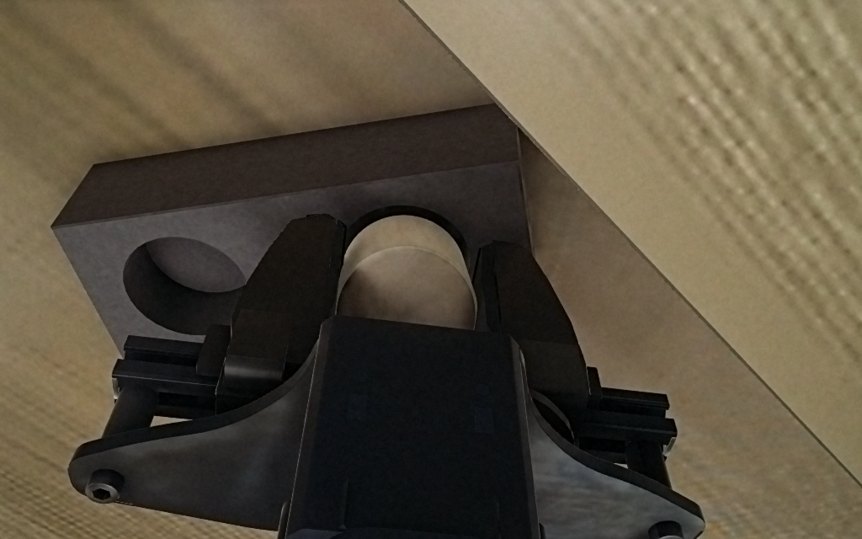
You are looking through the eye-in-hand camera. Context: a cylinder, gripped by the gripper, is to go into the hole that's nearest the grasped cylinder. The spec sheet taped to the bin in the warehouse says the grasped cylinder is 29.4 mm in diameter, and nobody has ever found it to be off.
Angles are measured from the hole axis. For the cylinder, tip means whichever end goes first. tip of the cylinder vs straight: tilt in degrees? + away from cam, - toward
+22°

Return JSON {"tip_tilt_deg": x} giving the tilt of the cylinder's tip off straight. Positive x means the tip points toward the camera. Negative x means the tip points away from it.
{"tip_tilt_deg": -22}

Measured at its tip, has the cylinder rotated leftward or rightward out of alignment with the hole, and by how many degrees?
Leftward, 3°

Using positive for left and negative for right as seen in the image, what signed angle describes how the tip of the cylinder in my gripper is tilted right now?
3°

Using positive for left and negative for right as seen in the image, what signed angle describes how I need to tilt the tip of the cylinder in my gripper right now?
-3°

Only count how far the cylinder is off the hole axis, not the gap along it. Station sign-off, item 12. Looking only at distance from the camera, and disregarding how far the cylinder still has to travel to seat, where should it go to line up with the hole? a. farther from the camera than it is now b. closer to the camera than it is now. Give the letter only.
a
